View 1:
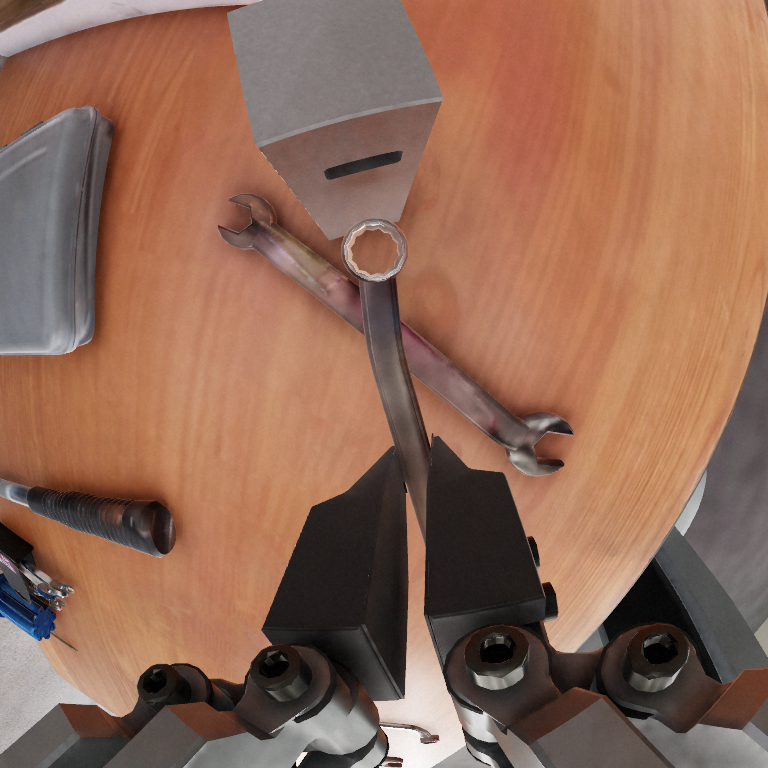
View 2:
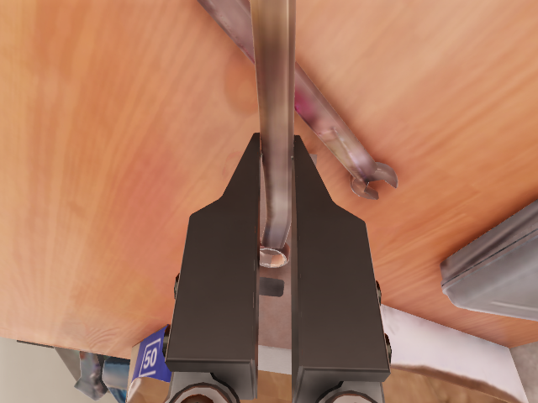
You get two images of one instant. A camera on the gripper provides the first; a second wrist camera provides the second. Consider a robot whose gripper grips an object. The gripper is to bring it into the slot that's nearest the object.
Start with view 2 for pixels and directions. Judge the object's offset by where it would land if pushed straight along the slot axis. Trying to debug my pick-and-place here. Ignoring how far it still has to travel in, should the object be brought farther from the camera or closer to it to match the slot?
Closer
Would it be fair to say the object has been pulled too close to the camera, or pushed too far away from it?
pushed
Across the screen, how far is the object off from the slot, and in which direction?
3.5 mm to the right
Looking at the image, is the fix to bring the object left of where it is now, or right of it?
The fix is to bring it left.
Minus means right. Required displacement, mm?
3.5 mm
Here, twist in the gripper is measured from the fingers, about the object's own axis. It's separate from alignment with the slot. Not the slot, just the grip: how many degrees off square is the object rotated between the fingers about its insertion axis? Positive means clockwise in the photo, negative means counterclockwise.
7°
